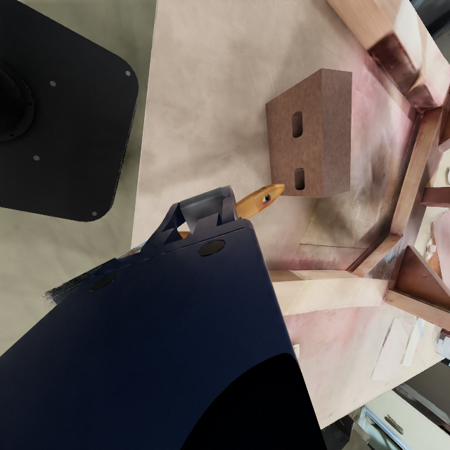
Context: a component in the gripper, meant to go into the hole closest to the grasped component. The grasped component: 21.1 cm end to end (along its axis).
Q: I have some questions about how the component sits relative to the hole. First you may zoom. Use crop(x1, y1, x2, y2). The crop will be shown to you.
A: crop(230, 130, 340, 240)
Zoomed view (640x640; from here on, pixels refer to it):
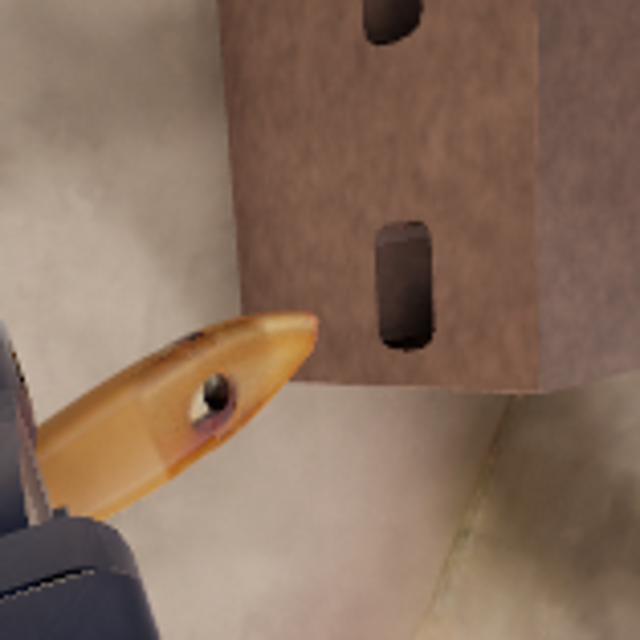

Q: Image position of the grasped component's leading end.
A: [312, 320]

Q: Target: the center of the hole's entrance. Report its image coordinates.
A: [403, 286]

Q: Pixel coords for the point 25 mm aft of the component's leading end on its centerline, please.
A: [223, 376]

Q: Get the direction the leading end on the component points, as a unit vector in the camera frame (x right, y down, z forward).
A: [0.76, -0.48, 0.44]

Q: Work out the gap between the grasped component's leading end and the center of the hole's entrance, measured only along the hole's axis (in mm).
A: 25.9

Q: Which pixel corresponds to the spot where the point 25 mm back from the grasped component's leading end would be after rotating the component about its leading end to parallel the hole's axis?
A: [203, 341]

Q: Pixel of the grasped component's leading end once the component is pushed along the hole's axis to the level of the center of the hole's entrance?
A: [415, 300]

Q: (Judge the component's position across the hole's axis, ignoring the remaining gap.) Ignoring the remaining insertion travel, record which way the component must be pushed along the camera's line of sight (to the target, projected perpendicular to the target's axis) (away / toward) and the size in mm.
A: Away, 2.5 mm

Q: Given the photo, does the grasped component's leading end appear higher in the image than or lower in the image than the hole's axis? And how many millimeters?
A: 3.1 mm lower

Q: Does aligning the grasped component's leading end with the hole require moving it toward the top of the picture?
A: yes

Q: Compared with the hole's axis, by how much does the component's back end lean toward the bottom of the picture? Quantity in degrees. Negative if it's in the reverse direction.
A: 15

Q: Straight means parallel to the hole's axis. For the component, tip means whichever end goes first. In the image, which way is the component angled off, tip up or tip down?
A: Tip up

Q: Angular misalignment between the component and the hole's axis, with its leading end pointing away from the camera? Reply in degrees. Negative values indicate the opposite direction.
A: 7

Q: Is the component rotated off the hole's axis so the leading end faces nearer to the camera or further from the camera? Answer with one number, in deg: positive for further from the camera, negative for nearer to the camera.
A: 7
